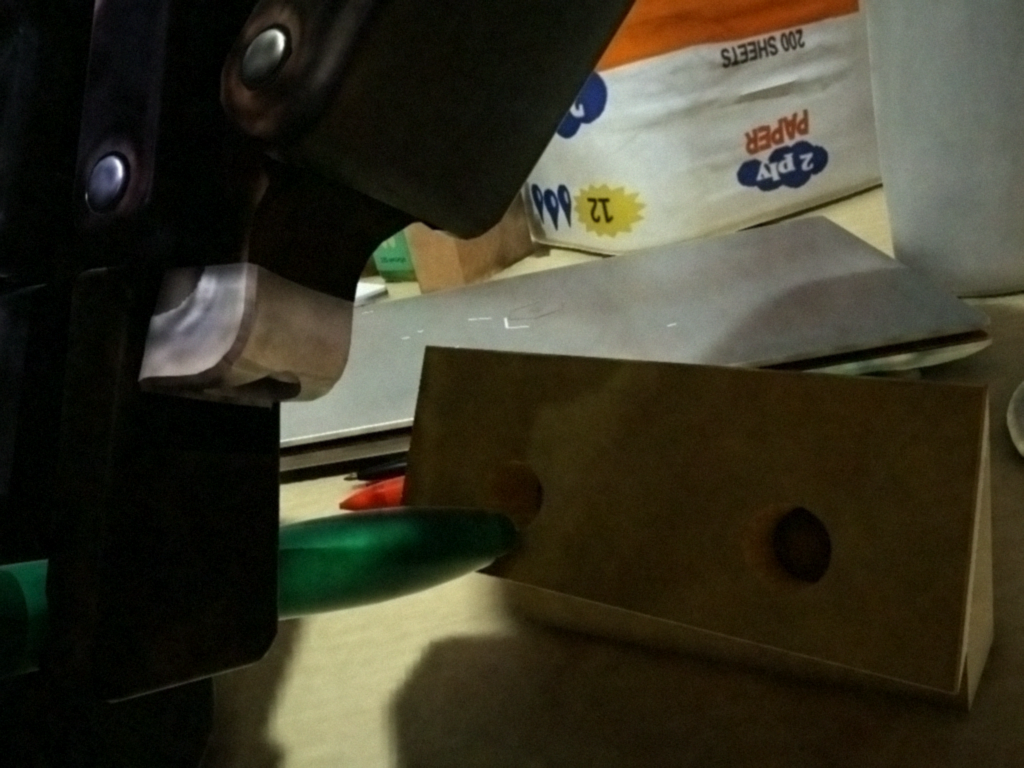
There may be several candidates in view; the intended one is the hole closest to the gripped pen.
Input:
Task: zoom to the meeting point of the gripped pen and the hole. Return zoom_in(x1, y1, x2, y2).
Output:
zoom_in(300, 340, 620, 660)
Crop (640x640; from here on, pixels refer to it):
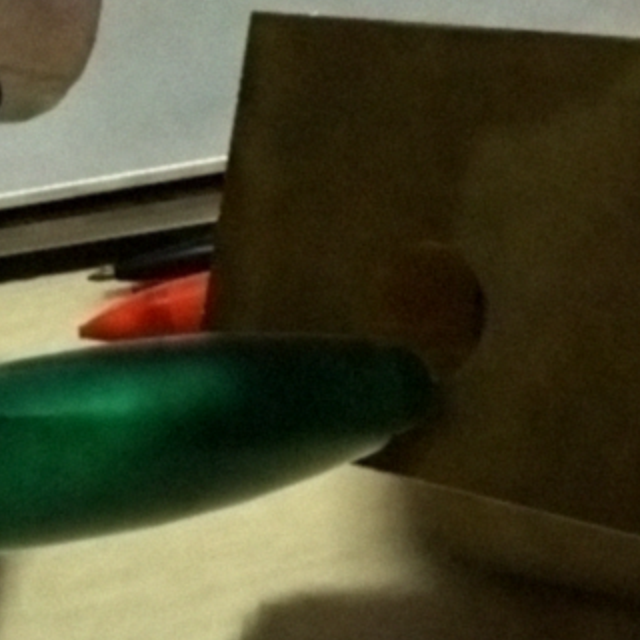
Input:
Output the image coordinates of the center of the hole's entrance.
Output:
(423,311)
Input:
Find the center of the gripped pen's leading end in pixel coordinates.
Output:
(401,386)
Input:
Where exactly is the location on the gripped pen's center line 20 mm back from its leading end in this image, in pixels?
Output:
(275,409)
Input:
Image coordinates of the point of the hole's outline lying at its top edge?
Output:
(424,240)
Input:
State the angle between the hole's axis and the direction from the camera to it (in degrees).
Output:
31
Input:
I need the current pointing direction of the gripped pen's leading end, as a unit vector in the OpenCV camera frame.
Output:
[0.50, 0.07, 0.86]
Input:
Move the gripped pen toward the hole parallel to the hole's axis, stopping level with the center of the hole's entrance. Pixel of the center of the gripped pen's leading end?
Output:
(423,386)
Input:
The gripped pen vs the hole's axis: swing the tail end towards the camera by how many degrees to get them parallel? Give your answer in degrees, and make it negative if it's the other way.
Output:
-1
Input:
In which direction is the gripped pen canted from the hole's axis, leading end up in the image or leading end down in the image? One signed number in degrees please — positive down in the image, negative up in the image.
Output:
-5
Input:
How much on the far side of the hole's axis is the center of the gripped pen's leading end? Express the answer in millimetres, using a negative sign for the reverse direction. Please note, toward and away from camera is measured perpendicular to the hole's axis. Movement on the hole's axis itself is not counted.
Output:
-0.2
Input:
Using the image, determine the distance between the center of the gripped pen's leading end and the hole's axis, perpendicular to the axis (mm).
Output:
7.0
